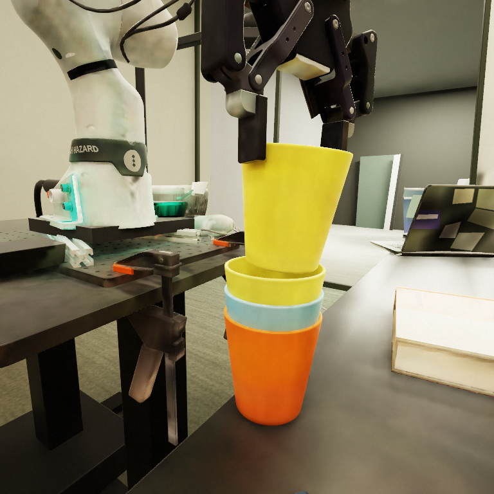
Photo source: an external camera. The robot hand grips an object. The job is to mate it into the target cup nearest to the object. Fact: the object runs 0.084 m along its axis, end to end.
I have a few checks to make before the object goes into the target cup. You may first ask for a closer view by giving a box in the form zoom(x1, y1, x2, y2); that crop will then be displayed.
zoom(190, 100, 380, 290)
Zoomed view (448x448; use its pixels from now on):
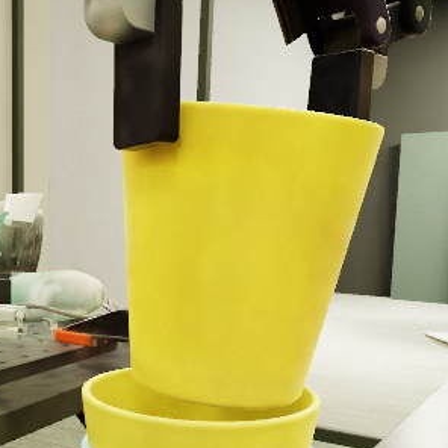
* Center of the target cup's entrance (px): (199, 389)
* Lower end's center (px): (214, 384)
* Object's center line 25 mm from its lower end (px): (224, 309)
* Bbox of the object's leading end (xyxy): [131, 361, 300, 411]
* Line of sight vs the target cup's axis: 76°
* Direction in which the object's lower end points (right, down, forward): [-0.10, 0.97, 0.23]
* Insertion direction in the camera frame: [-0.03, 0.98, 0.19]
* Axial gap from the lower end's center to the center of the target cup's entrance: 3.0 mm
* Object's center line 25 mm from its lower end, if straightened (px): (218, 308)
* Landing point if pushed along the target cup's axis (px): (214, 393)
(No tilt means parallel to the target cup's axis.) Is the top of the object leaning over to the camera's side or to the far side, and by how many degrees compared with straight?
To the camera's side, 2 degrees.
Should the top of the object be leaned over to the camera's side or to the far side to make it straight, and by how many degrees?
To the far side, 2 degrees.
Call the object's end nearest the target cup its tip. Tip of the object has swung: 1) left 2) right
1
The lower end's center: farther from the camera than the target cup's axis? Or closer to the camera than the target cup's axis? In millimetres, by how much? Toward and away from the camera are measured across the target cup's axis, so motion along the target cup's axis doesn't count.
3.6 mm closer
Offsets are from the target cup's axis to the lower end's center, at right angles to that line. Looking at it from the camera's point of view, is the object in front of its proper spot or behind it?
front
